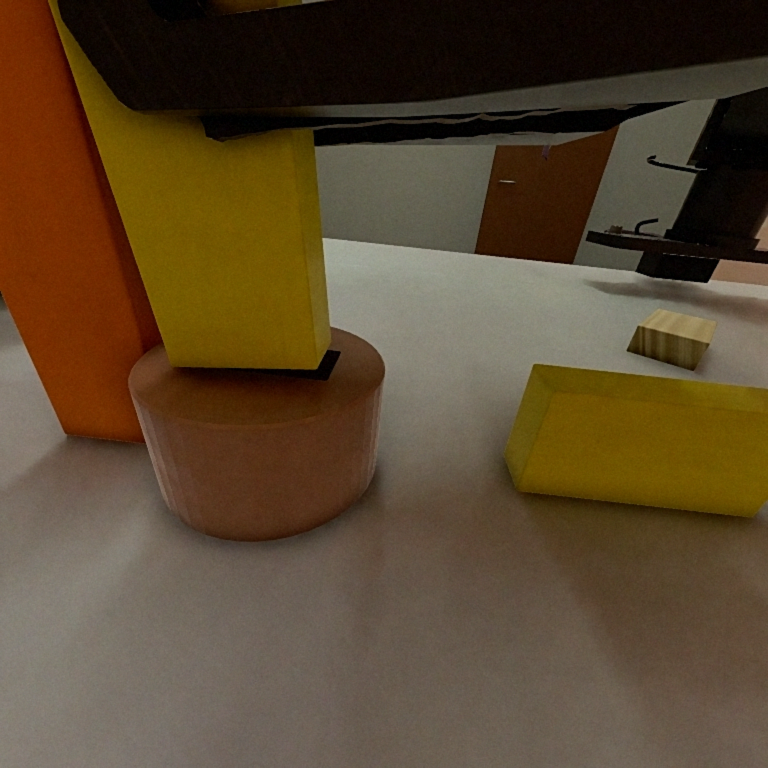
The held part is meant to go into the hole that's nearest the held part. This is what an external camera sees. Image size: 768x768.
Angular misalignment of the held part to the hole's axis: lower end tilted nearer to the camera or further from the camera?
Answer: nearer

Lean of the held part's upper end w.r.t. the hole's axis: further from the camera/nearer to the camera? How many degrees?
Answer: 2 degrees further

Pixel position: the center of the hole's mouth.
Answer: (269, 357)

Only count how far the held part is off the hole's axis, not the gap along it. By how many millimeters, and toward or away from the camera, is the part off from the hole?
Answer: 3.9 mm toward the camera.

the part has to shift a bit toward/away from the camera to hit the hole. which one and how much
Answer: away, 3.9 mm

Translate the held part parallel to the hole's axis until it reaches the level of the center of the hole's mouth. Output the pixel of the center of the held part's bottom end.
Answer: (258, 365)

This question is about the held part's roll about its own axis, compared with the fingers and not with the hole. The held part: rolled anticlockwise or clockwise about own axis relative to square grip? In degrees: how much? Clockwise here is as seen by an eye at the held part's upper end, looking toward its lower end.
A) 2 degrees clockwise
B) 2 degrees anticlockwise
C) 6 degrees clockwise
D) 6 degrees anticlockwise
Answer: C

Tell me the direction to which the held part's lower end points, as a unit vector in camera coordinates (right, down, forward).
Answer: [0.01, 0.88, 0.48]

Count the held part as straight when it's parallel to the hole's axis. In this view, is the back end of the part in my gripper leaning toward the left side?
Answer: Yes

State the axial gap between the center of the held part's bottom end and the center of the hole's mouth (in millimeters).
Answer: 2.7

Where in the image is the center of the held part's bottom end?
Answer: (257, 354)

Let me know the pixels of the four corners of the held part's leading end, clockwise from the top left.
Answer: (170, 367), (208, 340), (332, 342), (317, 370)

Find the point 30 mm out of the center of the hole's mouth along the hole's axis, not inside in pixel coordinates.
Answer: (257, 209)
